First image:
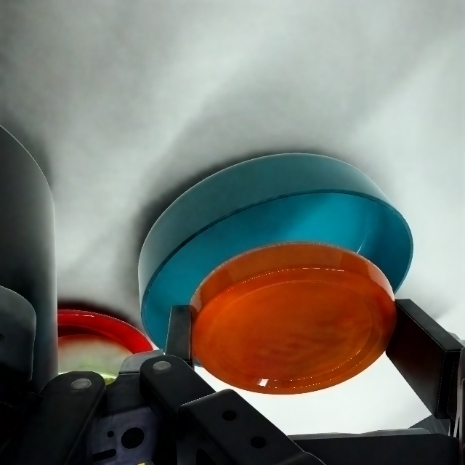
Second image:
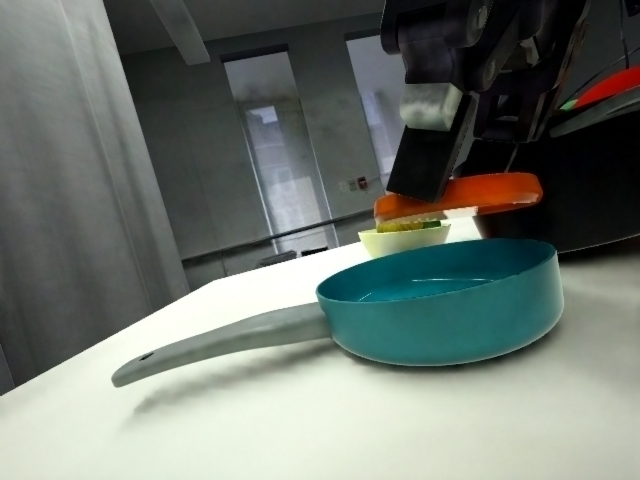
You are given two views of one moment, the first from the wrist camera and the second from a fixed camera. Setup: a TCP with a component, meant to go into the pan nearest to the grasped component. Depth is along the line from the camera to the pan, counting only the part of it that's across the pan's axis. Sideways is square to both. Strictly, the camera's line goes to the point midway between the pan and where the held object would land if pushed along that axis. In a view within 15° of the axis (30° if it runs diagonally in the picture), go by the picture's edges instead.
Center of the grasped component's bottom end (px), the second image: (449, 215)
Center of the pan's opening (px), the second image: (417, 264)
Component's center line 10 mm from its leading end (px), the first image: (292, 337)
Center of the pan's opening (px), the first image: (280, 295)
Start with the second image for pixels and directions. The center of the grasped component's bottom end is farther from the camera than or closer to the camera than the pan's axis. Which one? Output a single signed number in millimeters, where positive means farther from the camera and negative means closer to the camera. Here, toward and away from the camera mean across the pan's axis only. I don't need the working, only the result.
-1.7
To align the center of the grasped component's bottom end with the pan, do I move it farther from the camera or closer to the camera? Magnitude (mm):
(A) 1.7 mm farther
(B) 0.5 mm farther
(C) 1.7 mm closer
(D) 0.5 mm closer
A
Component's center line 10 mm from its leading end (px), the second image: (446, 195)
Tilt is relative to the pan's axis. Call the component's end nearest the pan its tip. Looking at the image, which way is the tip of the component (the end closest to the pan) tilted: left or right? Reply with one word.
left
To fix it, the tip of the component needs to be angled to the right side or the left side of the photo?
It needs to be angled to the right side.
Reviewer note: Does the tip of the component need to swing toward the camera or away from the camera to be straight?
The tip needs to swing 7.0° away from the camera.
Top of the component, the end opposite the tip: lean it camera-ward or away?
Camera-ward
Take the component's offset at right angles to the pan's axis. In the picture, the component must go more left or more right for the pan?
More left
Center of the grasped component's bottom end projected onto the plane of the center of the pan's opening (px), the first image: (270, 267)
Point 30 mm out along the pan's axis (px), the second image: (404, 210)
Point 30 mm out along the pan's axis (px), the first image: (304, 359)
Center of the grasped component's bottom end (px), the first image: (287, 313)
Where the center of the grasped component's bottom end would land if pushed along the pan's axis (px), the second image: (459, 257)
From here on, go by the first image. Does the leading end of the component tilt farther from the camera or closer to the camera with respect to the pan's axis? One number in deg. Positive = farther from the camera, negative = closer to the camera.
6.1
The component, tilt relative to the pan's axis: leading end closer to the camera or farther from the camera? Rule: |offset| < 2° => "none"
Farther
